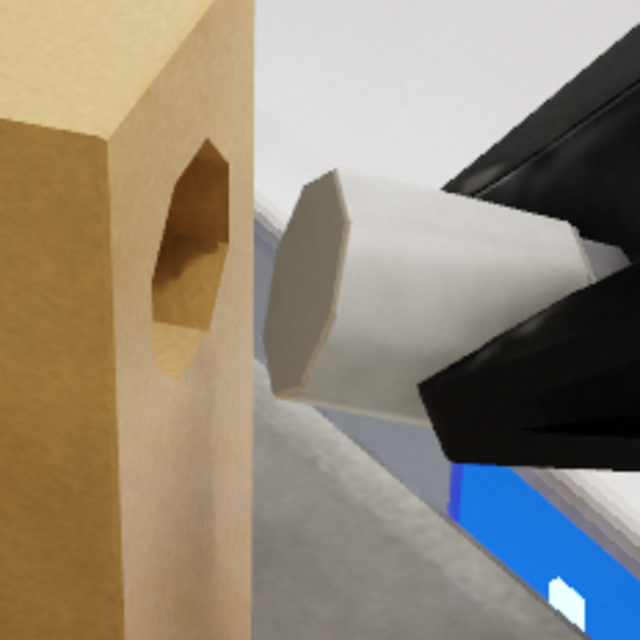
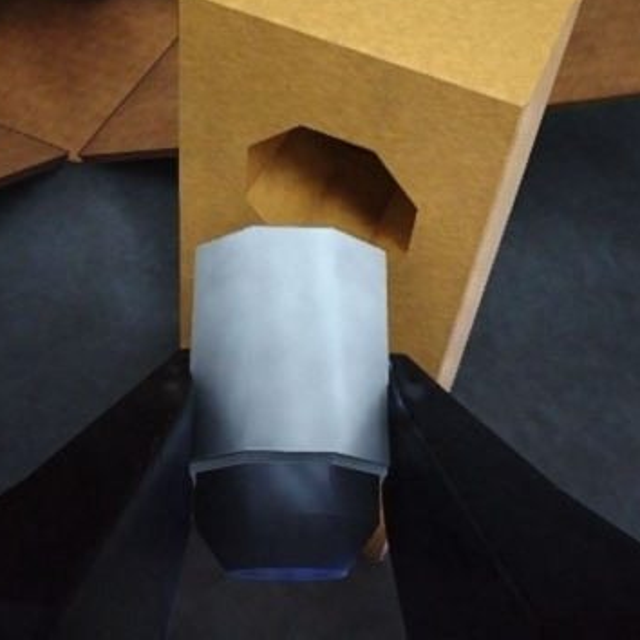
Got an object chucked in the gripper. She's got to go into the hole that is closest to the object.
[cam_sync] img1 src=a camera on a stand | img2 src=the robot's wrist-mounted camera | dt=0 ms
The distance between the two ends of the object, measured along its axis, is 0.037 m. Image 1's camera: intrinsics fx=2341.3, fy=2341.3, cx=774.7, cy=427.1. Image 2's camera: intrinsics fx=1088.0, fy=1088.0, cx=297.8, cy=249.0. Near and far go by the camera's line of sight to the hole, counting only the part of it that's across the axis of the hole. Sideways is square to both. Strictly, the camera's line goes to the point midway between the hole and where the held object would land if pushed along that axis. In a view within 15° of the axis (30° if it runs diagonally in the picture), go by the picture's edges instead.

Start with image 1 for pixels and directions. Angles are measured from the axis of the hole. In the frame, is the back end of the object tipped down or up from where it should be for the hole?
down
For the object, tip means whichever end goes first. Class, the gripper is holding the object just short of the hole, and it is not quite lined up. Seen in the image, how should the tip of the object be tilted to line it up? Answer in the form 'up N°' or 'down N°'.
down 2°
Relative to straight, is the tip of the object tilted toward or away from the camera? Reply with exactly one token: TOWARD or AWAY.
TOWARD
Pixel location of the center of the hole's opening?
(192, 261)
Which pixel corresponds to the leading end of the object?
(301, 282)
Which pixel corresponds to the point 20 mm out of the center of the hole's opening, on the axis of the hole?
(389, 298)
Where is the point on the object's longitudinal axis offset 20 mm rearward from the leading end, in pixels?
(486, 322)
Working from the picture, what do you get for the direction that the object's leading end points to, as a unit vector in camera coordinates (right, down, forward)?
[-0.86, -0.18, -0.48]
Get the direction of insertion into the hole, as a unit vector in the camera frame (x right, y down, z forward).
[-0.98, -0.18, 0.02]
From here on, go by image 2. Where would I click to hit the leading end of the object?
(290, 260)
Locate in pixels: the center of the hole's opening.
(327, 203)
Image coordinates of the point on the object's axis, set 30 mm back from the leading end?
(286, 510)
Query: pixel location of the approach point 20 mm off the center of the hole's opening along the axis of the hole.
(262, 314)
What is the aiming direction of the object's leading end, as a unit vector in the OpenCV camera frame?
[0.01, -0.92, 0.38]
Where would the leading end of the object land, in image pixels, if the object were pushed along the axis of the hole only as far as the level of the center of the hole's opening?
(325, 201)
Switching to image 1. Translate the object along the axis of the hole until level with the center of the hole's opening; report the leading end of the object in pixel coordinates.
(191, 261)
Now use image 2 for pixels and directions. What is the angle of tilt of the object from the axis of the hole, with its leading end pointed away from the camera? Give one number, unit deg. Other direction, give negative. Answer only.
-13
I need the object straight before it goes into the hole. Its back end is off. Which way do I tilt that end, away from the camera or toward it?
Toward the camera.
